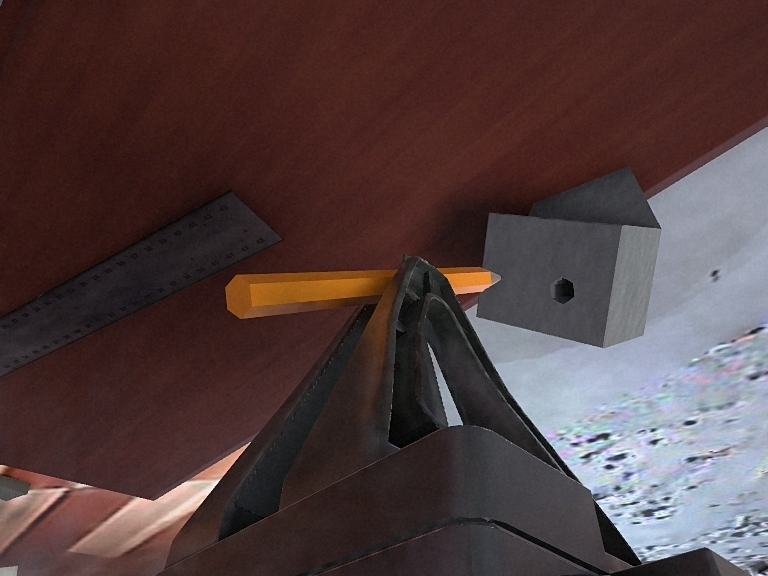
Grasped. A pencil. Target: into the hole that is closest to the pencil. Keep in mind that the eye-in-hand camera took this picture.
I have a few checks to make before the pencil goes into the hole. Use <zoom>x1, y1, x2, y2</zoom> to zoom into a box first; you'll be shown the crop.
<zoom>410, 170, 610, 370</zoom>
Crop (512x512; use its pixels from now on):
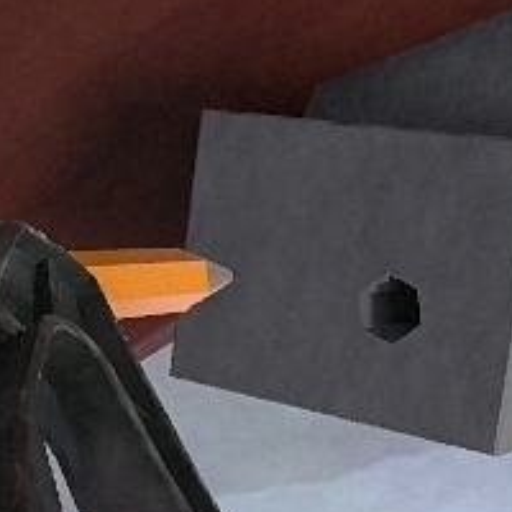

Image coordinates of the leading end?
(239, 275)

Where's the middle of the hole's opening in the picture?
(389, 308)

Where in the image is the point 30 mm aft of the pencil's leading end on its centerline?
(131, 283)

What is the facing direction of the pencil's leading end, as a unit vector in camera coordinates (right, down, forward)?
[0.59, -0.05, 0.80]

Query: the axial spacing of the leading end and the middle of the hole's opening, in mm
29 mm

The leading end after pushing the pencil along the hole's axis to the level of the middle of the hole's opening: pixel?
(339, 268)

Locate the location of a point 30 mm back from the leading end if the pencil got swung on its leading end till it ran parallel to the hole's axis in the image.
(107, 283)

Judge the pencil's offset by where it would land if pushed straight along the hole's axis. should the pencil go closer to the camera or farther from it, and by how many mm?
closer to the camera, 7 mm

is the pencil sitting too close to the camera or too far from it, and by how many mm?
too far from the camera, 7 mm

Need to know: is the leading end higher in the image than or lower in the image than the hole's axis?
higher

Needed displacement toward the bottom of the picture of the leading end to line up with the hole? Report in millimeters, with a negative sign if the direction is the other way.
7

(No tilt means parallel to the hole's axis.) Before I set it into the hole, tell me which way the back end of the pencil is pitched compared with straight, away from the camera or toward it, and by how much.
Toward the camera by 6°

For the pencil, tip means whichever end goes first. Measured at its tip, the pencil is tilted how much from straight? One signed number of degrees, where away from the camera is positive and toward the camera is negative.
+6°
